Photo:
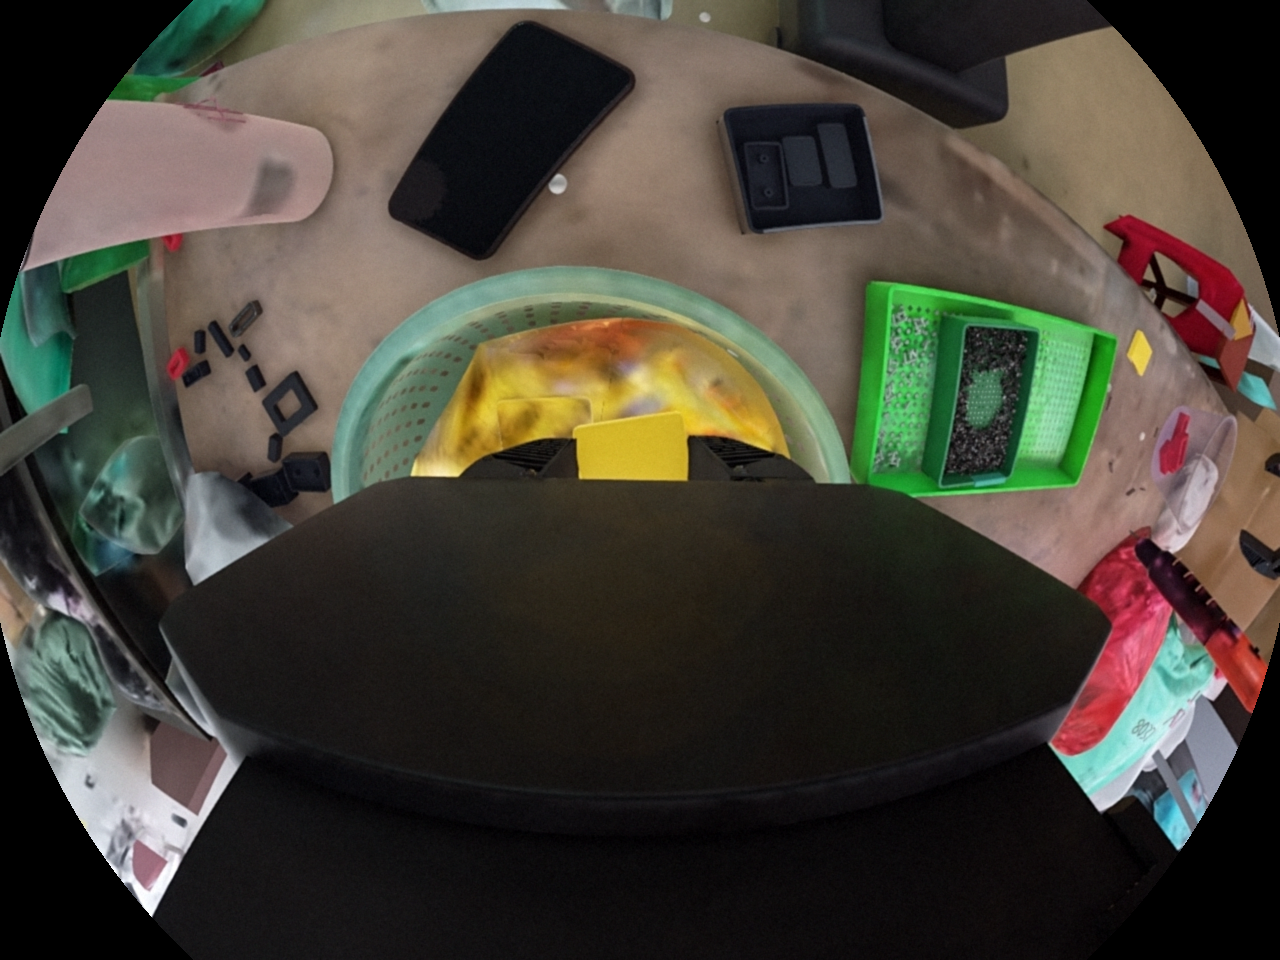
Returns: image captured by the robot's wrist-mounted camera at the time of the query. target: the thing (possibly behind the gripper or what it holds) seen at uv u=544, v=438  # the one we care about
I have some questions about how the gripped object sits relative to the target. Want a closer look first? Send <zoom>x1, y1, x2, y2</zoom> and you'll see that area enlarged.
<zoom>360, 220, 860, 720</zoom>
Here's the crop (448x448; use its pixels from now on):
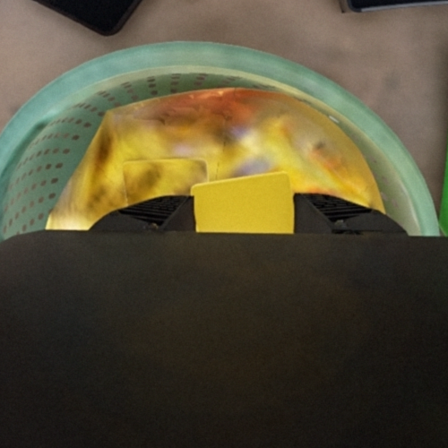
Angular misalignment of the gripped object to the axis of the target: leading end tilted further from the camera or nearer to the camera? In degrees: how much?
14° further
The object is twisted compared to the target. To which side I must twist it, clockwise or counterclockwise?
Clockwise
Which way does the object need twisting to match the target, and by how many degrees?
Clockwise, 7°
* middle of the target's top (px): (165, 195)
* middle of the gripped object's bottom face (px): (245, 215)
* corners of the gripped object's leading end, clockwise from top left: (191, 184), (287, 170), (297, 244), (205, 257)
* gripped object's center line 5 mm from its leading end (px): (245, 217)
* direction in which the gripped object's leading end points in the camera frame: [0.00, -0.25, 0.97]
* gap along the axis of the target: 19.1 mm
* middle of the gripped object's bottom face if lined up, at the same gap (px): (157, 213)
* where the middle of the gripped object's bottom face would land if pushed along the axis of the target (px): (245, 196)
